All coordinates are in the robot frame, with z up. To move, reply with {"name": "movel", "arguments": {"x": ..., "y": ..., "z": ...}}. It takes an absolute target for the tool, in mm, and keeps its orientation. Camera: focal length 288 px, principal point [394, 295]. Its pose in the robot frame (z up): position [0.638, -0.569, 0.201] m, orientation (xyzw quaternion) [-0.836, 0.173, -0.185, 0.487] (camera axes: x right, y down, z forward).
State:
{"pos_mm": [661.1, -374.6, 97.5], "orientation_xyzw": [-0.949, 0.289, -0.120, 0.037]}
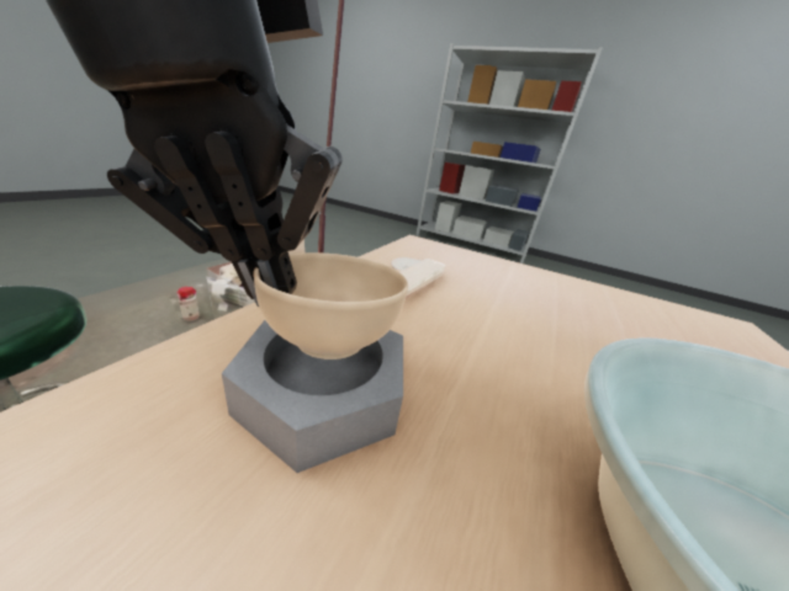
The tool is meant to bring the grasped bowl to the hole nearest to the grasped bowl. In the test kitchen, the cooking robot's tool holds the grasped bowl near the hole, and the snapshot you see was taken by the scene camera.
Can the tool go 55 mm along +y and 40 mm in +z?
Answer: {"name": "movel", "arguments": {"x": 661.1, "y": -319.6, "z": 137.5}}
